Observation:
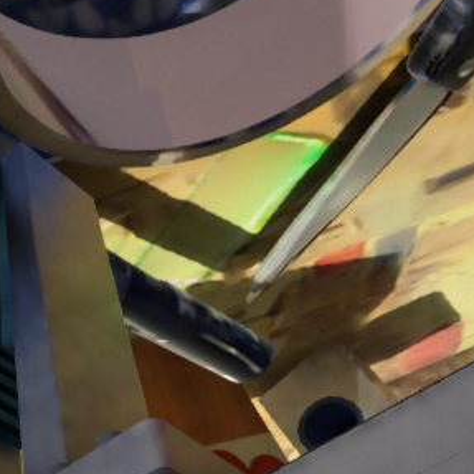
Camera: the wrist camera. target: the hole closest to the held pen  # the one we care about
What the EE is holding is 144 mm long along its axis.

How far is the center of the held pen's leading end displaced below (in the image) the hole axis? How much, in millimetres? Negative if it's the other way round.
-6.0
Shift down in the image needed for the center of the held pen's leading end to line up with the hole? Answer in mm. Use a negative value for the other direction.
6.0
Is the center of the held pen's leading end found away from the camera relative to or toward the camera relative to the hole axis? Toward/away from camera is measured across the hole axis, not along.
toward
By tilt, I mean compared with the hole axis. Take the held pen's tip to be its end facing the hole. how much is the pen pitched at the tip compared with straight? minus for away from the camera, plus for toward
+7.4°
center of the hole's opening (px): (330, 426)
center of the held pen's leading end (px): (251, 361)
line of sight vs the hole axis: 19.0°
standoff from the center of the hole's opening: 85.6 mm
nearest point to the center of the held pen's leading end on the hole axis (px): (235, 376)
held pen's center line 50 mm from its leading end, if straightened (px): (172, 316)
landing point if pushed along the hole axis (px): (343, 414)
